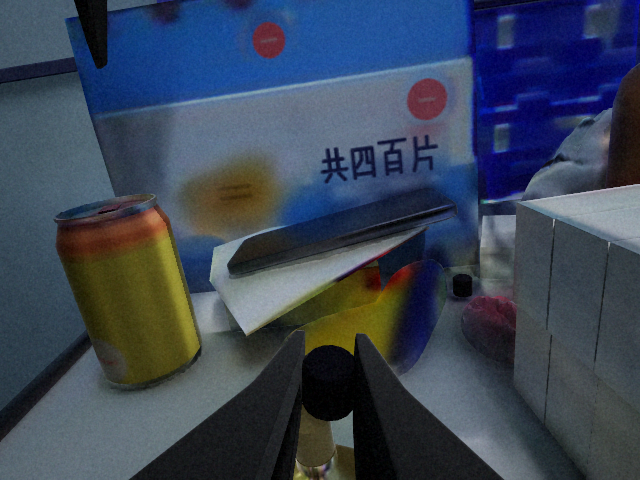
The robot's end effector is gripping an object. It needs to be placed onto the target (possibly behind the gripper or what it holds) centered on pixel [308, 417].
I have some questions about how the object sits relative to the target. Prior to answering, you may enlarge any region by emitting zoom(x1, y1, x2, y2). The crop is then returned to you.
zoom(250, 320, 410, 480)
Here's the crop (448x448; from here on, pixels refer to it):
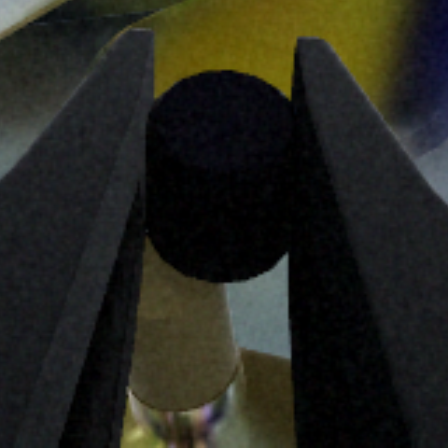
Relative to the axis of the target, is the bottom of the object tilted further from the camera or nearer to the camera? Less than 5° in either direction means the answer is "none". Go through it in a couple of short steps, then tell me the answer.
Bottom at x=220, y=222
10 mm back along its center line: x=223, y=148
If it were straight, that would be at x=206, y=139
The difference has a component of 10.2 px nearer to the camera
At about 6.53 px/mm, that's 10.2 / 6.53 = 1.6 mm
Its top leans asin(1.6 / 10) = 9° that way, so its bottom points further from the camera
So: Further
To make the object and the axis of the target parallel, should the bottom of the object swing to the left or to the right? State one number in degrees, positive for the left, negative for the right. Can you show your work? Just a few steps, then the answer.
Bottom at x=220, y=222
10 mm back along its center line: x=223, y=148
If it were straight, that would be at x=206, y=139
The difference has a component of 14.8 px to the right
At about 10.32 px/mm, that's 14.8 / 10.32 = 1.4 mm
Its top leans asin(1.4 / 10) = 8° that way, so its bottom points to the left
So: -8
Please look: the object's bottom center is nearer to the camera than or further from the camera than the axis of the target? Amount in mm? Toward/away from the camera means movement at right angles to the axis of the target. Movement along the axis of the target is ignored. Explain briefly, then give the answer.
Bottom at x=220, y=222, target at x=165, y=272
Gap along the axis ≈ 2.6 mm
Pushed straight on, it lands at x=223, y=243
Its miss has a component of 16.4 px further from the camera
Scale that way ≈ 7.25 px/mm
Offset = 16.4 / 7.25 = 2.3 mm
So: Further, 2.3 mm
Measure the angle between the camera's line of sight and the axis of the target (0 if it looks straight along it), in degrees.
48°
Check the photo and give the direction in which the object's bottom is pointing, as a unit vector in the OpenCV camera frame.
[-0.02, 0.89, 0.45]
